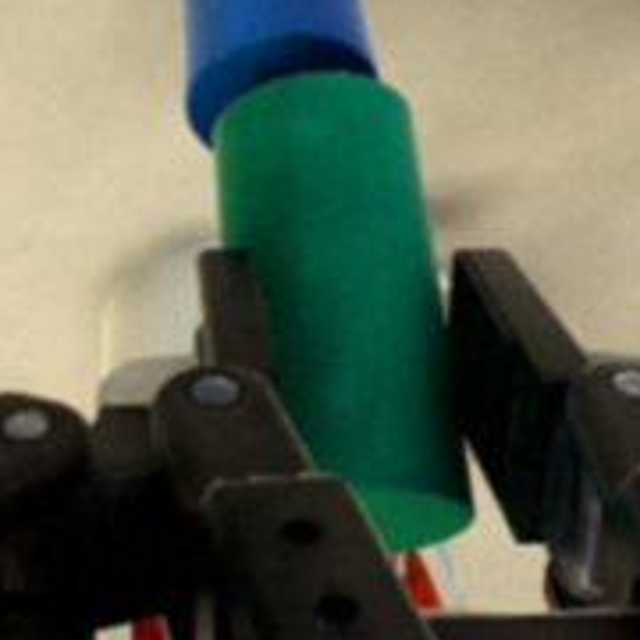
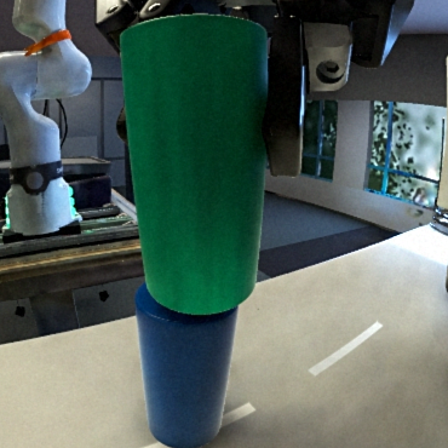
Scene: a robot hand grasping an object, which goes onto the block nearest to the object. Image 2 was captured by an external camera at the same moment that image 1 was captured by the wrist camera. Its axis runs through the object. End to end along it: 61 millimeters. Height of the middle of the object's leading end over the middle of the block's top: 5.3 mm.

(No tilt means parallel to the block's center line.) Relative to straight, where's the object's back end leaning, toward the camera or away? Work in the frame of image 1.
It's leaning away from the camera.
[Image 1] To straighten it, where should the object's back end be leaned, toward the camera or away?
It should be leaned toward the camera.
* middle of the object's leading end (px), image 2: (201, 278)
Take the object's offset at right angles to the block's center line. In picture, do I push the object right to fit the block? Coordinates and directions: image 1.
No
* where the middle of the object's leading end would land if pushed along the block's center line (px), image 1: (308, 103)
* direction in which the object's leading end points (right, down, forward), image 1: [-0.03, -0.88, 0.48]
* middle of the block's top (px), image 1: (283, 106)
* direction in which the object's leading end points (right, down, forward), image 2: [0.05, 0.86, 0.51]
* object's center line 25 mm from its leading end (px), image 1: (328, 278)
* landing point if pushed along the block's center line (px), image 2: (200, 295)
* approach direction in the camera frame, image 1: [-0.02, -0.79, 0.62]
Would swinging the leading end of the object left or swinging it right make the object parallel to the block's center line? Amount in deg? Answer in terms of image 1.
left, 1.1 degrees
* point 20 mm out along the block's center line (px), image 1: (295, 207)
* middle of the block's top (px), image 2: (187, 293)
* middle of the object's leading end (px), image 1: (311, 129)
